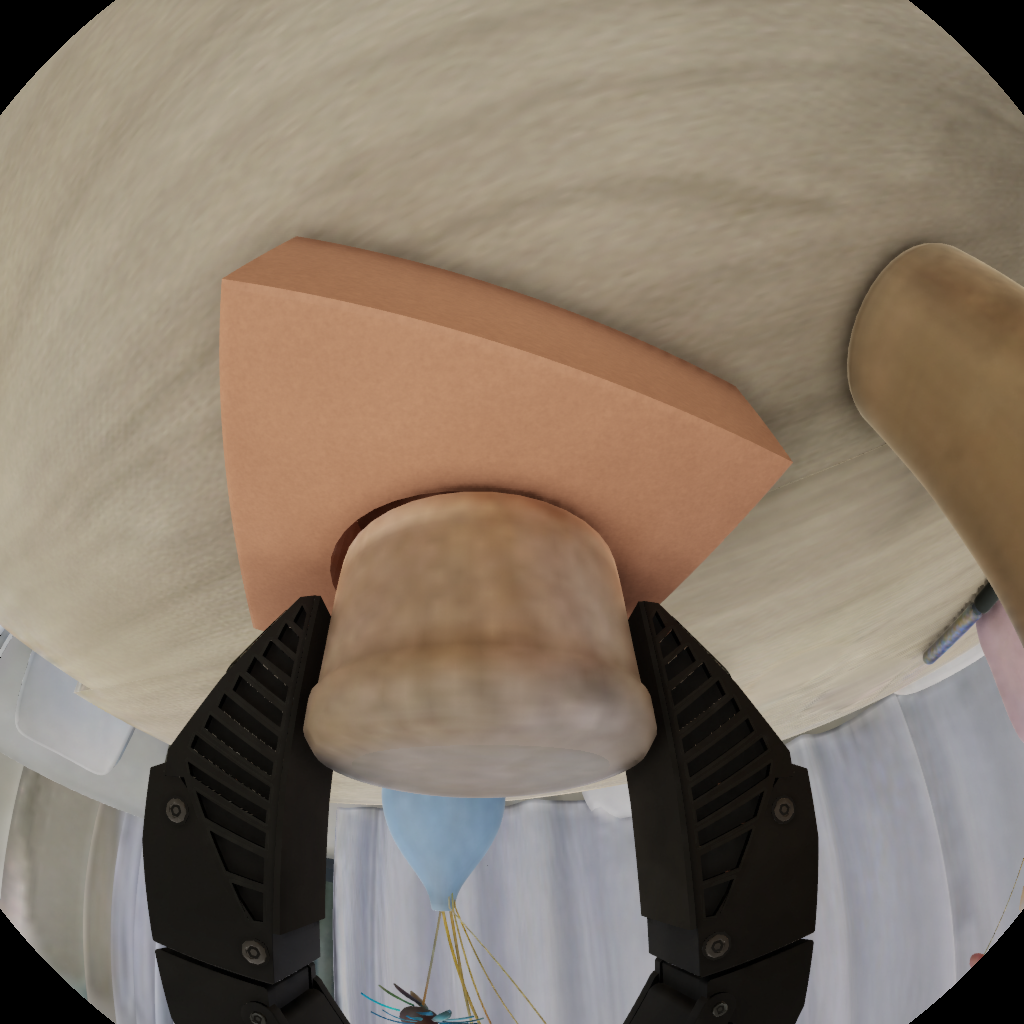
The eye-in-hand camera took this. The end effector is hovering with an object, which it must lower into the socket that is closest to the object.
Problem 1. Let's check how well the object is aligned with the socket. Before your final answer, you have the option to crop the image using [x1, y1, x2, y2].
[190, 310, 770, 890]
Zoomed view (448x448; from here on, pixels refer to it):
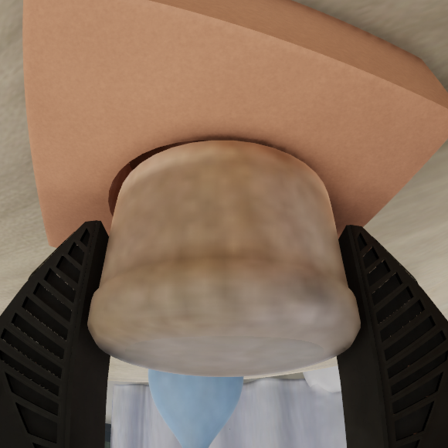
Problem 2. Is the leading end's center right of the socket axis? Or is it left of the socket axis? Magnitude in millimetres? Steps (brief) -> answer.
Leading end at [223, 217], socket at [213, 218]
Gap along the axis ≈ 2.1 mm
Pushed straight in, it lands at [223, 211]
Its miss has a component of 10.4 px right
Scale that way ≈ 3.2 px/mm
Offset = 10.4 / 3.2 = 3.2 mm
=> right, 3.2 mm
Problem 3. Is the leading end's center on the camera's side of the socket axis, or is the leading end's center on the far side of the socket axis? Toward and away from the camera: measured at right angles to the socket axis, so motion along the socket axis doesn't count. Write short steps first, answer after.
Leading end at [223, 217], socket at [213, 218]
Gap along the axis ≈ 2.1 mm
Pushed straight in, it lands at [223, 211]
Its miss has a component of 7.1 px towards the camera
Scale that way ≈ 1.83 px/mm
Offset = 7.1 / 1.83 = 3.9 mm
=> camera's side
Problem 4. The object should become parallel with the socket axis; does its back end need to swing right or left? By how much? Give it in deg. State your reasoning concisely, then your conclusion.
Leading end at [223, 217]
30 mm back along its center line: [223, 310]
If it were straight, that would be at [223, 310]
The difference has a component of 0.8 px right
At about 3.89 px/mm, that's 0.8 / 3.89 = 0.2 mm
Its back end leans asin(0.2 / 30) = 0° that way
=> 0°
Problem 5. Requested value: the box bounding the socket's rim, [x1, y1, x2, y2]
[108, 140, 318, 265]
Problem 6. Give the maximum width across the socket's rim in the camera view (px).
211 px
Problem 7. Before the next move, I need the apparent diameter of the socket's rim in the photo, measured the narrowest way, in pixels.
125 px
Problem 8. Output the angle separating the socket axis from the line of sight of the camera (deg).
56°
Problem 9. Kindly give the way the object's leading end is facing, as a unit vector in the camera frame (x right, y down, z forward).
[-0.04, -0.70, 0.72]
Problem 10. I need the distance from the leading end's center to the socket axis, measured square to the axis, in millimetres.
5.1 mm
